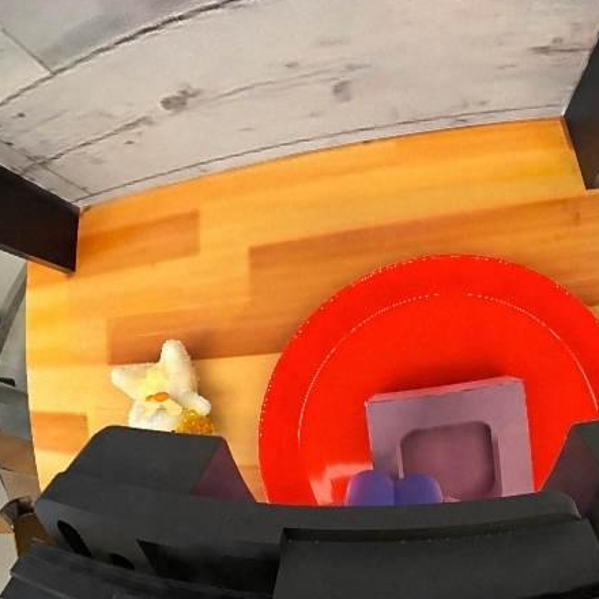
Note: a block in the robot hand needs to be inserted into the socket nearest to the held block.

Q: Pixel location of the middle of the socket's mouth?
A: (450, 473)
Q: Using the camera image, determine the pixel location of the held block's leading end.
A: (391, 511)
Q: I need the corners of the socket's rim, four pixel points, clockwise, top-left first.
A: (394, 431), (495, 416), (504, 510), (405, 523)
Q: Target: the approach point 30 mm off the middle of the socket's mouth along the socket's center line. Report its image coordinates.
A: (454, 495)
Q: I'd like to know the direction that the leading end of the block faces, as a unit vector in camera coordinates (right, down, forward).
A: [0.05, 0.11, 0.99]
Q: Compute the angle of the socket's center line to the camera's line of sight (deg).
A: 16 degrees
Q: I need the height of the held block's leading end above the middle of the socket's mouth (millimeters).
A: 10 mm
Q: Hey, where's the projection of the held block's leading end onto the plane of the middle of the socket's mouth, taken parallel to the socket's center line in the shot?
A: (393, 503)
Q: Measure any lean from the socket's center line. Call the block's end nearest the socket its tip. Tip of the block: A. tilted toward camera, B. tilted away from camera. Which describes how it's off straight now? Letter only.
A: A
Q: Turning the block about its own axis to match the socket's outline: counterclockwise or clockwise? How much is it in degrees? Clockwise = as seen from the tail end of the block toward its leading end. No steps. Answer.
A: counterclockwise, 13 degrees
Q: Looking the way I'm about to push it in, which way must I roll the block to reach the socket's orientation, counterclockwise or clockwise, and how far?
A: Counterclockwise, 13°.
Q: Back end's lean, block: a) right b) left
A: a
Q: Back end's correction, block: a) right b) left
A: b
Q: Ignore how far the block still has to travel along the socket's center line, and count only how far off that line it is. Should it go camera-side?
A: Yes.
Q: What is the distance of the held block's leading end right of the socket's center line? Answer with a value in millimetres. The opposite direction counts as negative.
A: -23
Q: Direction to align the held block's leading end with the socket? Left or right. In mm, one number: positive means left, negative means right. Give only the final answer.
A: -23
